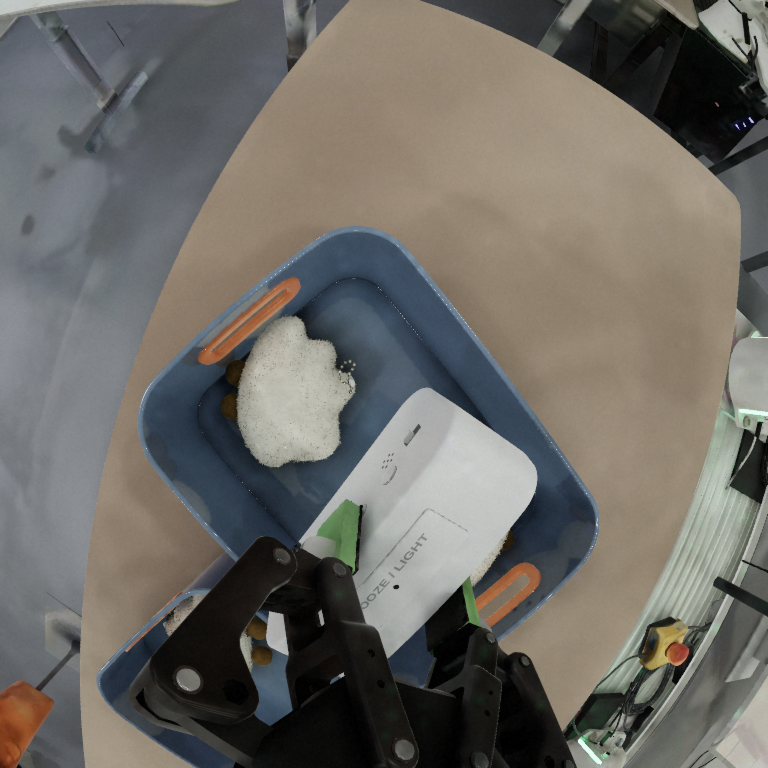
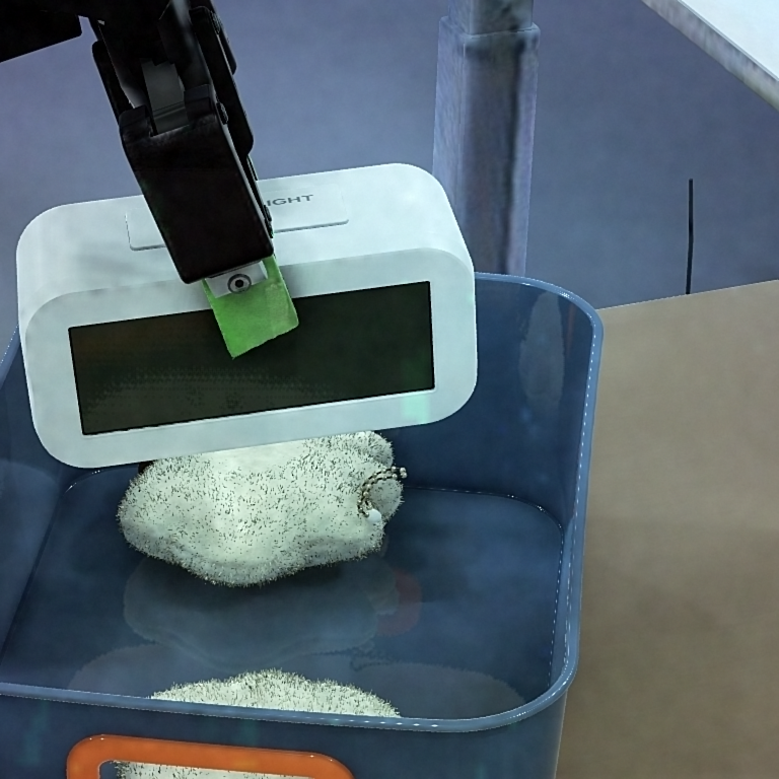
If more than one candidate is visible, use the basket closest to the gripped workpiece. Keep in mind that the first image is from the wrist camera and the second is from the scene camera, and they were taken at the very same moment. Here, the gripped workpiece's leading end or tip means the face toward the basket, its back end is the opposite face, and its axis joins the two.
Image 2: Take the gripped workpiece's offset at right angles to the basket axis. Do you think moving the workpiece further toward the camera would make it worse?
No
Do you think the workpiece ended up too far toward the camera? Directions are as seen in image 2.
No
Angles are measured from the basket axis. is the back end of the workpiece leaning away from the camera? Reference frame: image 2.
no
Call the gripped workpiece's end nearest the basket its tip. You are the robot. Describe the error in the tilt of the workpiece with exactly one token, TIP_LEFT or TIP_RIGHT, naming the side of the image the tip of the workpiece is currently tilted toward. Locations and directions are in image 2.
TIP_RIGHT
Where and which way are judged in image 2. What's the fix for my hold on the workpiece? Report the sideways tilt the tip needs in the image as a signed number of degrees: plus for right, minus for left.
-5°
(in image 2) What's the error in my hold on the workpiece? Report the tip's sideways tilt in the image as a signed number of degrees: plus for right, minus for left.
5°
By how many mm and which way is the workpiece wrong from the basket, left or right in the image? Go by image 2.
7 mm left
